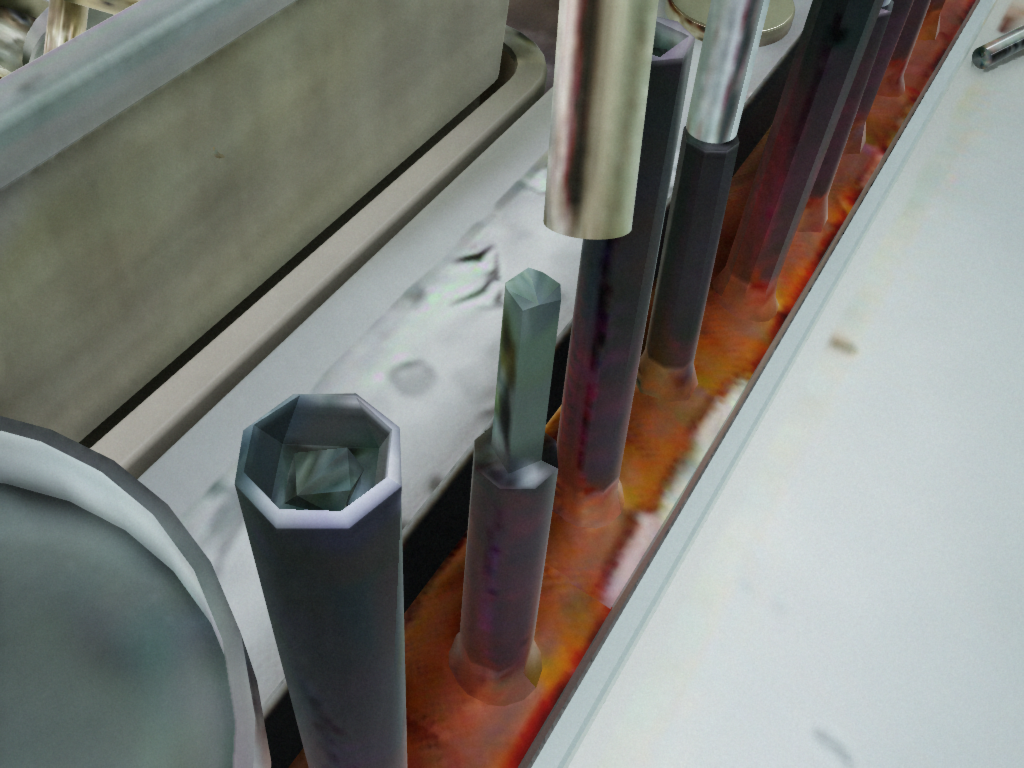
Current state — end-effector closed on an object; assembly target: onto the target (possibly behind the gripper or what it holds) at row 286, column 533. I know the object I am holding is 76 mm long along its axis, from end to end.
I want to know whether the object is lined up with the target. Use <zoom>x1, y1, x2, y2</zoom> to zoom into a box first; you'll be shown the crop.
<zoom>390, 0, 790, 400</zoom>
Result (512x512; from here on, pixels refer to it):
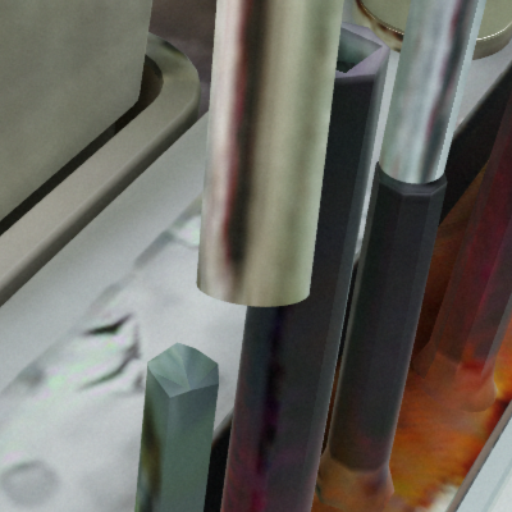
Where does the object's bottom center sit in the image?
[252, 287]
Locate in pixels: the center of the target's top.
[183, 366]
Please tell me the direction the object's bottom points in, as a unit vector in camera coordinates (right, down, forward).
[-0.06, 0.88, 0.47]
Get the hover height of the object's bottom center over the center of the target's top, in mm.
12.7 mm
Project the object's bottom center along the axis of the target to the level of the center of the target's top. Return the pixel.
[240, 370]
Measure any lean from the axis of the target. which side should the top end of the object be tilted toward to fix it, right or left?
right
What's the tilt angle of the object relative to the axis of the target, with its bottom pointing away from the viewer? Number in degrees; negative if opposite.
-22
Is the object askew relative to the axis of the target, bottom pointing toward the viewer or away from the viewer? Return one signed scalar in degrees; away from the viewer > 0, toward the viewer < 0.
-22
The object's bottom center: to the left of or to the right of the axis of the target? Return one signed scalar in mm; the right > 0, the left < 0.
6.6
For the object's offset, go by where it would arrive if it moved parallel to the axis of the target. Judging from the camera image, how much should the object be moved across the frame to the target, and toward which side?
6.6 mm toward the left
